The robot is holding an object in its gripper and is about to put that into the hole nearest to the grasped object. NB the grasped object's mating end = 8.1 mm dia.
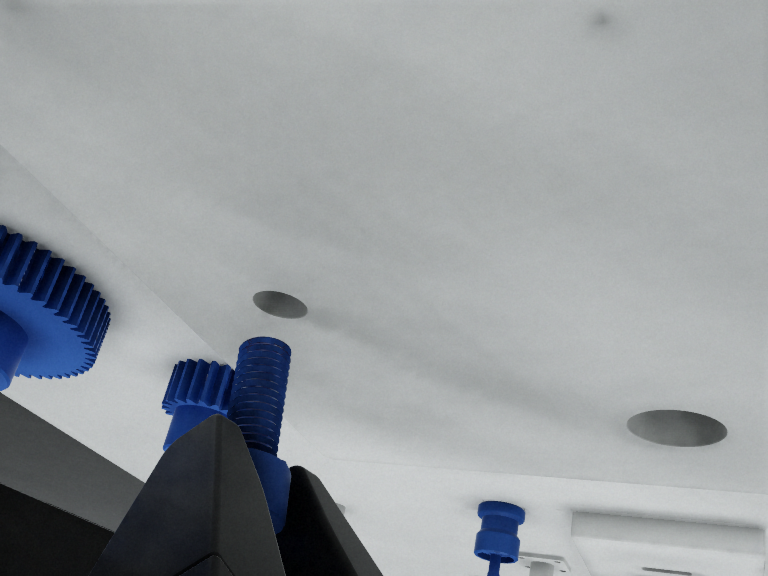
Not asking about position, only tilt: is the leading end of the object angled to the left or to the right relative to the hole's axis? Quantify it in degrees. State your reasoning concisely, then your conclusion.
Leading end at (265, 351)
10 mm back along its center line: (256, 406)
If it were straight, that would be at (248, 410)
The difference has a component of 6.5 px to the right
At about 6.77 px/mm, that's 6.5 / 6.77 = 1.0 mm
Its rear end leans asin(1.0 / 10) = 6° that way, so its leading end points to the left
Answer: 6° left

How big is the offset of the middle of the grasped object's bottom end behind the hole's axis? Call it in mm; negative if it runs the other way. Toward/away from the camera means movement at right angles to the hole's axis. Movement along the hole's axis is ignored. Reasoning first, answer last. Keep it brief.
Leading end at (265, 351), hole at (280, 305)
Gap along the axis ≈ 9.6 mm
Pushed straight in, it lands at (280, 297)
Its miss has a component of 7.8 px toward the viewer
Scale that way ≈ 2.69 px/mm
Offset = 7.8 / 2.69 = 2.9 mm
Answer: -2.9

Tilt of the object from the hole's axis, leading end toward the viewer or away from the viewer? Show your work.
If it were straight, the object would be seen about 68° from end-on
It's seen about 55° from end-on
Its rear end leans 68 - 55 = 13° toward the viewer, so its leading end points away from the viewer
Answer: away

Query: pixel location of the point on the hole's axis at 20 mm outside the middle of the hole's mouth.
(247, 419)

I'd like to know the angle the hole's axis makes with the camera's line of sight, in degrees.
65

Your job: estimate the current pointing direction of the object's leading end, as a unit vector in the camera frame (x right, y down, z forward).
[0.05, -0.77, 0.64]
